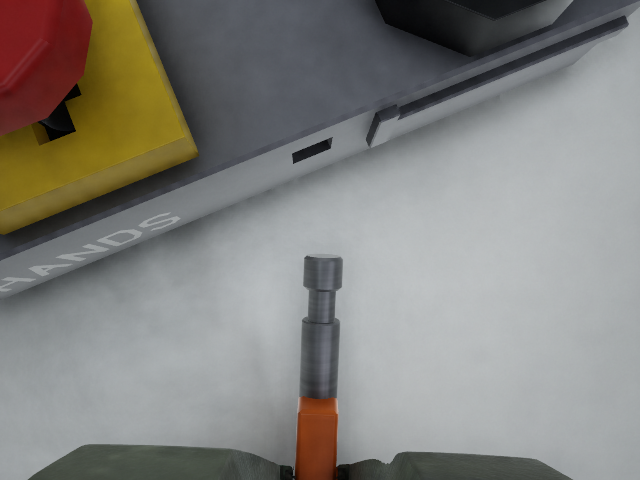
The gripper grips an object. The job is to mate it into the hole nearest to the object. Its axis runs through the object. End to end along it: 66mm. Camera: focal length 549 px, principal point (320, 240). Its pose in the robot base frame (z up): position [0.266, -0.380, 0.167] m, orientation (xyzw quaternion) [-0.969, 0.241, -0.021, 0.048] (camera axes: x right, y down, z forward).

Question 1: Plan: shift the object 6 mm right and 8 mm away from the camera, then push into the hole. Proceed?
Not yet. Swing the object's rear end 25.4 degrees right and 9.7 degrees toward the camera, pivoting on its leading end. Then make that move, and guide it straight in.

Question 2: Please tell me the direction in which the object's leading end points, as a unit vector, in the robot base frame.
[0.49, 0.85, 0.20]

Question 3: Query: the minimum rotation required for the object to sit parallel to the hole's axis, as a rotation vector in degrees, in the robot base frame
[-11, 1, 25]

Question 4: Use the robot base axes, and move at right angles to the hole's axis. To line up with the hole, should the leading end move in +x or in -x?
+x

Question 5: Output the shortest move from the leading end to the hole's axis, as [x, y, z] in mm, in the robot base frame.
[7.1, -0.5, -7.9]
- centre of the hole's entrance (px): (312, 150)
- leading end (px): (323, 255)
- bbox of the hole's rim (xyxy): [291, 136, 332, 163]
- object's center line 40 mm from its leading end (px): (315, 444)
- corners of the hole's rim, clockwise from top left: (291, 153), (332, 136), (330, 148), (292, 163)
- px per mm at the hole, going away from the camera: 1.0
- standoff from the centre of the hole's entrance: 23 mm
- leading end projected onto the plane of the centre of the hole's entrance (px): (280, 154)
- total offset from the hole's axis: 11 mm
